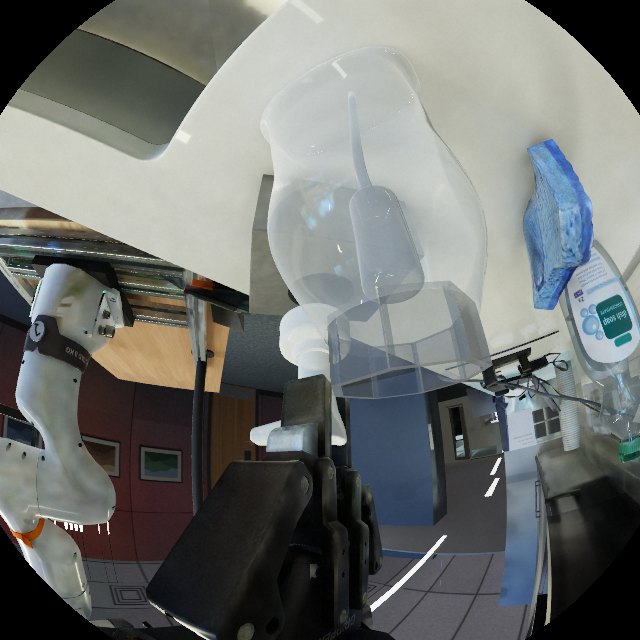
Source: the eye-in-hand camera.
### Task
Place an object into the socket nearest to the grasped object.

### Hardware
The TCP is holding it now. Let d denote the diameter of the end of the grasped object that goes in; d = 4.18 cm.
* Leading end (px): [314, 328]
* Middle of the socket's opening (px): [321, 293]
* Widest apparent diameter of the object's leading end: 69 px
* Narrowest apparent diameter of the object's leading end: 46 px
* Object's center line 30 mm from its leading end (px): [315, 371]
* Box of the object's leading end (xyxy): [280, 302, 349, 349]
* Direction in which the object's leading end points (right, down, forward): [-0.03, -0.73, 0.68]
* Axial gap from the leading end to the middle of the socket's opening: 23 mm
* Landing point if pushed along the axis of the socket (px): [313, 295]

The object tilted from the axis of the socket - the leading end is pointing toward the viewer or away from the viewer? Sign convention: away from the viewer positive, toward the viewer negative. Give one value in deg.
17

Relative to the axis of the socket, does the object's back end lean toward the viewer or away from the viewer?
Toward

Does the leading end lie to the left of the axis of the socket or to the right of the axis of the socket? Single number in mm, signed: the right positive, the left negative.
-5

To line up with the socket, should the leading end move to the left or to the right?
Right

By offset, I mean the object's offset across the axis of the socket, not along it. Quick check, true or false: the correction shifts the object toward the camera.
True
